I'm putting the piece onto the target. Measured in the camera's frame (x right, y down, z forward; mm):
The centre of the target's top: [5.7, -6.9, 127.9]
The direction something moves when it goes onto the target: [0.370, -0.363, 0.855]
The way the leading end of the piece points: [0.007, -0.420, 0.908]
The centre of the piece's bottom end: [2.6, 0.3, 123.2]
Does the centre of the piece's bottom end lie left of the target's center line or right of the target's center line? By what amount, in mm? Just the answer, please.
0.3 mm left
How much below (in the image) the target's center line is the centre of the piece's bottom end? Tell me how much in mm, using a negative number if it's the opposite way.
4.8
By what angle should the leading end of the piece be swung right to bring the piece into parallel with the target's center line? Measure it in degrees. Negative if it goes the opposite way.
21
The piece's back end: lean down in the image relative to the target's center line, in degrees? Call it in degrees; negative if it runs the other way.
2
